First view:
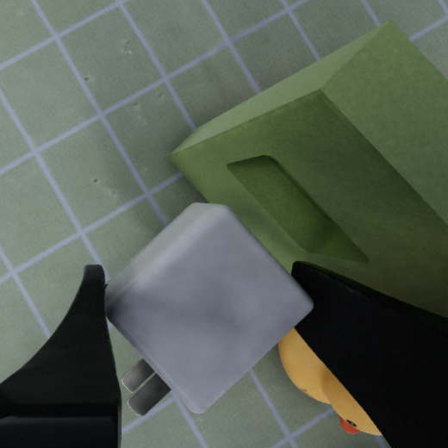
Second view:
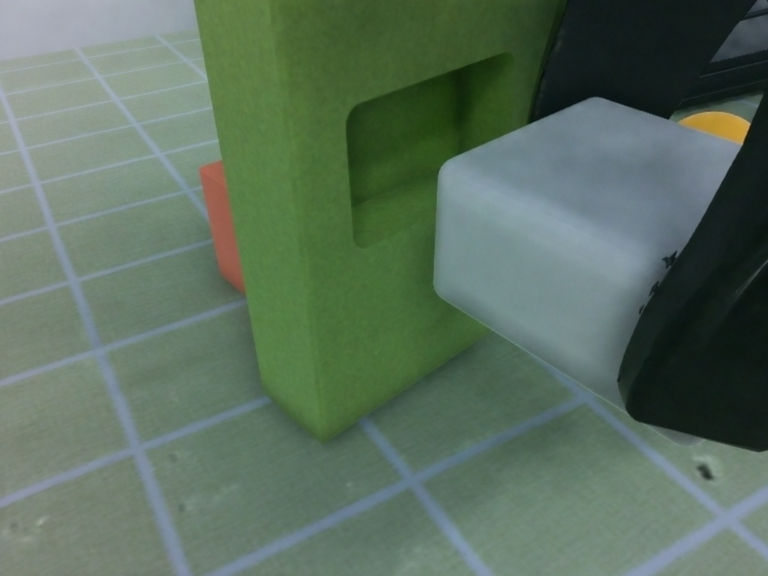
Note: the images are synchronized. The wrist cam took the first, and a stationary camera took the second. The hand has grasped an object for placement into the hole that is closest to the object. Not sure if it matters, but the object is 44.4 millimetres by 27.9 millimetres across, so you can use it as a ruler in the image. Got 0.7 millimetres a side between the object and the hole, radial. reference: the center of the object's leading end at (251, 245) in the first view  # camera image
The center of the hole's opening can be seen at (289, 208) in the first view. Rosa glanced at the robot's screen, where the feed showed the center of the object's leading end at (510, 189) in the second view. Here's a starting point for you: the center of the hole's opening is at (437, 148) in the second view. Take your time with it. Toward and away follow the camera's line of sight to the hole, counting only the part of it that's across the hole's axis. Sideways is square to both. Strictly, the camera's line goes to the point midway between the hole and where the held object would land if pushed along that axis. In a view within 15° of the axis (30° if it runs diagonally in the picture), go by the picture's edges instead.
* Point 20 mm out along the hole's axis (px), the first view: (249, 248)
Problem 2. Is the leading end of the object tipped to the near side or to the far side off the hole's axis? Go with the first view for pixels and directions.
Near side
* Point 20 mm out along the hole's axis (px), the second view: (516, 179)
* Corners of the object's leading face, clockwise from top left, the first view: (196, 199), (227, 201), (320, 303), (270, 281)
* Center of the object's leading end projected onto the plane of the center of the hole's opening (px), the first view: (285, 211)
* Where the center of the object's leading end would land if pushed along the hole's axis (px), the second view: (443, 162)
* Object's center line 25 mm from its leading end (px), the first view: (199, 294)
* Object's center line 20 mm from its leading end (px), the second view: (600, 231)
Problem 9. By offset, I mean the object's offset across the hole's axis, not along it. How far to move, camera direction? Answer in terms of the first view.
4.1 mm toward the camera.
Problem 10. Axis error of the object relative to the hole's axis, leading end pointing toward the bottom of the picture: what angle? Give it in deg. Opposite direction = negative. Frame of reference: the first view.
+2
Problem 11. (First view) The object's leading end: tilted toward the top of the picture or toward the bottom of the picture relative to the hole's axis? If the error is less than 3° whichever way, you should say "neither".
neither
